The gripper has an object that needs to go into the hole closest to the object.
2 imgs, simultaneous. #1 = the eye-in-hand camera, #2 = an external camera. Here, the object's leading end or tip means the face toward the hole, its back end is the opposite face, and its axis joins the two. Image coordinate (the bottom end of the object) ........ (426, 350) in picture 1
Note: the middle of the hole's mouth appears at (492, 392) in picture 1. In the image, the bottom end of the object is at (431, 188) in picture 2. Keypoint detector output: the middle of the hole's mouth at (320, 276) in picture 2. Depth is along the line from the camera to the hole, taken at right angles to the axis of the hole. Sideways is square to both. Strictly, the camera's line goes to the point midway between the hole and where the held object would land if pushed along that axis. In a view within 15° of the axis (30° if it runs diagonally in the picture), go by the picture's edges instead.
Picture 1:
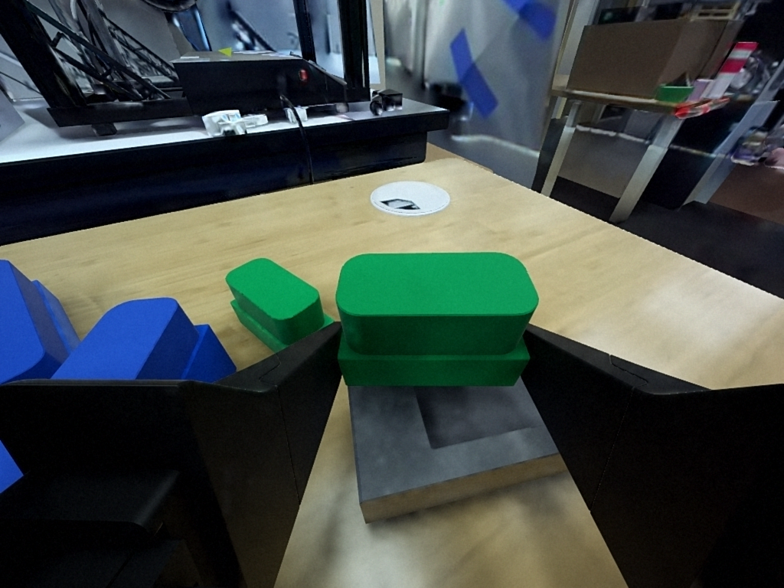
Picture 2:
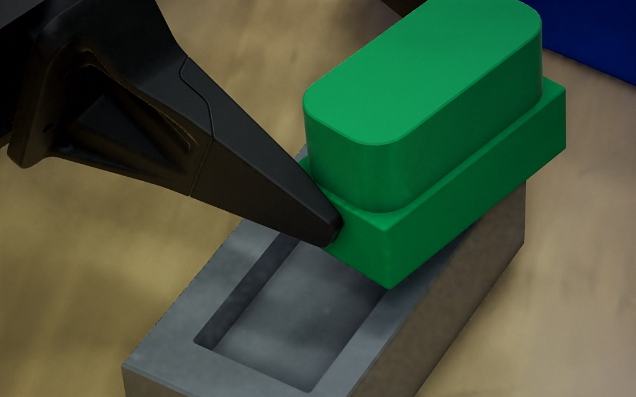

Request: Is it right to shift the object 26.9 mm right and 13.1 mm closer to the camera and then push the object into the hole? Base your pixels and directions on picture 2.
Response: No. That move goes the wrong way. Swing the object's back end 3.8° closer to the camera, pivoting on its leading end. Turn it 12.7° counterclockwise, as seen from its back end. Move the object 26.9 mm left and 13.1 mm closer to the camera. Then guide it straight in.
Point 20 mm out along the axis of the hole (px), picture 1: (505, 365)
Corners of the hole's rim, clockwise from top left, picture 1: (409, 373), (539, 349), (586, 414), (431, 449)
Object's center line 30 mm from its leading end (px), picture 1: (431, 300)
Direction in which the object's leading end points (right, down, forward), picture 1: [0.03, 0.69, 0.72]
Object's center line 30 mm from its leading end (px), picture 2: (425, 91)
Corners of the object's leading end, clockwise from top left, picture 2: (290, 230), (469, 94), (568, 147), (389, 291)
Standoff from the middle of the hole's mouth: 15.1 mm
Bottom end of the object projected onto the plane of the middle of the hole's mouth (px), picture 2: (431, 231)
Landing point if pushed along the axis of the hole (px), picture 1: (423, 370)
